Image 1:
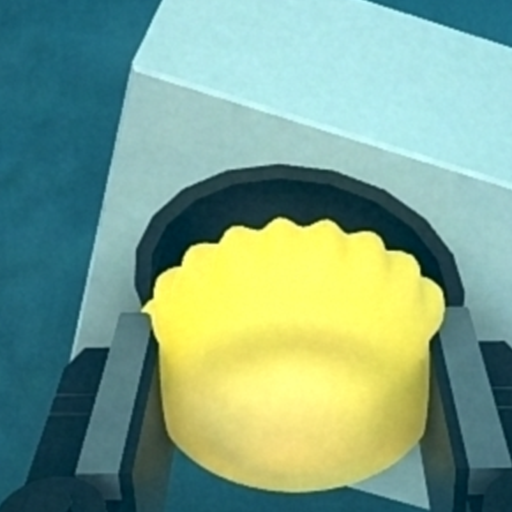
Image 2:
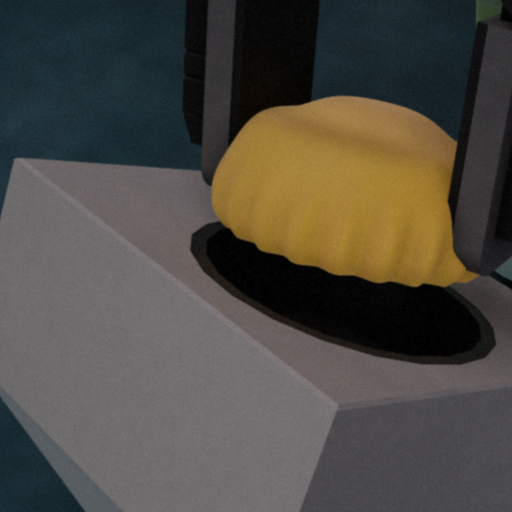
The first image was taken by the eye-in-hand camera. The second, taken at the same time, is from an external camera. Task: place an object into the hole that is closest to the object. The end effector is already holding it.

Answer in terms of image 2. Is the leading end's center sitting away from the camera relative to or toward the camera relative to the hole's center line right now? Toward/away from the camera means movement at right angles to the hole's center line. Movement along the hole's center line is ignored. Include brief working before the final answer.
Image 2: leading end at x=350, y=243, hole at x=345, y=286
Image 1: leading end at x=296, y=323, hole at x=296, y=298
Let g be the gap along the axis, d the offset away from image 2's camera, and s the offset to the right in image 2
s ≈ -1.6 mm
In image 2 it looks 6.7 mm out along the axis: 0.95 g + 0.32 d = 6.7
In image 1 it looks 0.6 mm across the axis (right is positive): 0.53 d - 0.85 s = 0.6
Solving: g = 7.5 mm, d = -1.4 mm
Answer: Toward
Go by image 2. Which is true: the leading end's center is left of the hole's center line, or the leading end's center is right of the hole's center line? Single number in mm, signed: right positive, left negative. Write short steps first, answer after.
Leading end at x=350, y=243, hole at x=345, y=286
Gap along the axis ≈ 7.6 mm
Pushed straight in, it lands at x=335, y=285
Its miss has a component of 9.9 px left
Scale that way ≈ 6.07 px/mm
Offset = 9.9 / 6.07 = 1.6 mm
Answer: -1.6
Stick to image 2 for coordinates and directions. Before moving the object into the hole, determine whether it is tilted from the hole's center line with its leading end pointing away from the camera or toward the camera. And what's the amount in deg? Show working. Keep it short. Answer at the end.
If it were straight, the object would be seen about 73° from end-on
It's seen about 76° from end-on
Its rear end leans 76 - 73 = 3° away from the camera, so its leading end points toward the camera
Answer: Toward, 3°
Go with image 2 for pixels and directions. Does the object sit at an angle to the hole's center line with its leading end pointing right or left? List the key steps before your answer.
Leading end at x=350, y=243
20 mm back along its center line: x=377, y=122
If it were straight, that would be at x=391, y=127
The difference has a component of 15.4 px left
At about 6.41 px/mm, that's 15.4 / 6.41 = 2.4 mm
Its rear end leans asin(2.4 / 20) = 7° that way, so its leading end points right
Answer: Right
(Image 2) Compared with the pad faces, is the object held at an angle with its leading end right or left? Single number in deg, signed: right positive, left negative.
0
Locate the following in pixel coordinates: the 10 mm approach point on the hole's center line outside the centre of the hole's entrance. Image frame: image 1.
x=288, y=343
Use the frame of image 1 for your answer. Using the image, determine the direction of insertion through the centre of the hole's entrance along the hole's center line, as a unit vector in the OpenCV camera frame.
[0.13, -0.64, 0.76]
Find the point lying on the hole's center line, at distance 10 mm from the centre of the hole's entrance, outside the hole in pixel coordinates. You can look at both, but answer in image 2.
x=365, y=231
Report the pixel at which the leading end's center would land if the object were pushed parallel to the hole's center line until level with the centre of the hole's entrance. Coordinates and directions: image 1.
x=302, y=289
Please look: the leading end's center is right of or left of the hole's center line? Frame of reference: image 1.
Right
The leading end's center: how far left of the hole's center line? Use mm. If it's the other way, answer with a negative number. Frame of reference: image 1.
-0.6
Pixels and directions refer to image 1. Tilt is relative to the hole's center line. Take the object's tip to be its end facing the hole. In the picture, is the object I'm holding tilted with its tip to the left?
Yes
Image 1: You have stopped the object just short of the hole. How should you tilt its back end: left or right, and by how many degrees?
Left, 7°
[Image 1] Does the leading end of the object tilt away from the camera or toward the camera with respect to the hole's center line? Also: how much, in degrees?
Away, 1°
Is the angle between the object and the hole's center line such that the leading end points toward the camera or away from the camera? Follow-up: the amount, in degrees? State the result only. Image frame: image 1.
Away, 1°
